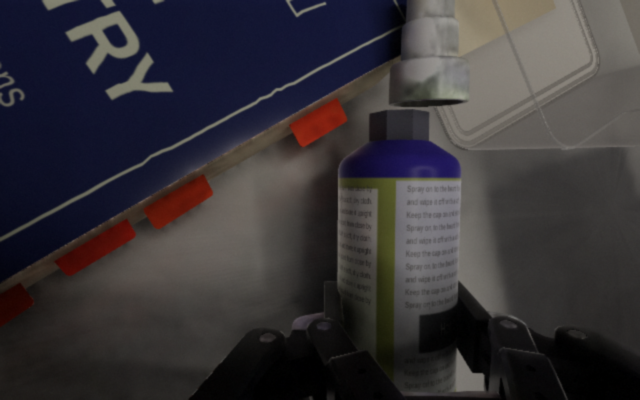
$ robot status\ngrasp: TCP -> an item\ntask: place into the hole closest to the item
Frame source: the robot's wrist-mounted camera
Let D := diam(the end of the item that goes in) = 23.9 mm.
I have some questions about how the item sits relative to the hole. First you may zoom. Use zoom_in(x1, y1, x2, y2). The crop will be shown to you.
zoom_in(260, 90, 540, 370)
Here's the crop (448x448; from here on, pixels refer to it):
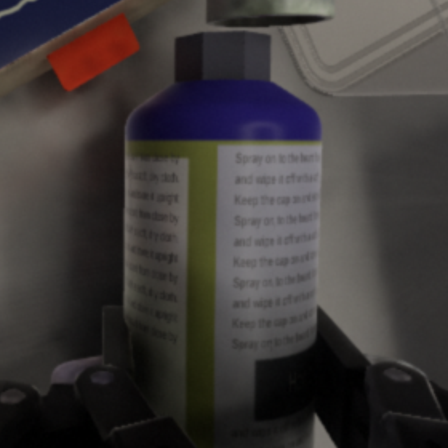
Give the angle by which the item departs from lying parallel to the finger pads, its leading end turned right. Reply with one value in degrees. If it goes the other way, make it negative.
1
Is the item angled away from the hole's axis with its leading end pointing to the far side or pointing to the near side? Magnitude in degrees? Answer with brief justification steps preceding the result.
Leading end at (221, 39)
50 mm back along its center line: (218, 228)
If it were straight, that would be at (218, 224)
The difference has a component of 5.0 px to the near side
At about 0.94 px/mm, that's 5.0 / 0.94 = 5.3 mm
Its rear end leans asin(5.3 / 50) = 6° that way, so its leading end points to the far side
Answer: Far side, 6 degrees
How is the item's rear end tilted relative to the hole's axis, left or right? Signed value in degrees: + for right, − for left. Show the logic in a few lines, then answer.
Leading end at (221, 39)
50 mm back along its center line: (218, 228)
If it were straight, that would be at (218, 224)
The difference has a component of 0.6 px right
At about 3.75 px/mm, that's 0.6 / 3.75 = 0.2 mm
Its rear end leans asin(0.2 / 50) = 0° that way
Answer: 0
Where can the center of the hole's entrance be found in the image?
(268, 21)
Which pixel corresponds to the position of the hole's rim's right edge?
(325, 18)
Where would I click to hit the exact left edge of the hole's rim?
(213, 24)
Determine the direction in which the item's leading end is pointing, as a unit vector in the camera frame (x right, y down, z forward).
[0.00, -1.00, -0.06]
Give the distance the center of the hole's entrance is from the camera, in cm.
15.4 cm
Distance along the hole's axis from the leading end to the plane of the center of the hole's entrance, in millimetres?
4.0 mm
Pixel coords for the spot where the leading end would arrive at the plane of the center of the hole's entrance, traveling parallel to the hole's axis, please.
(221, 24)
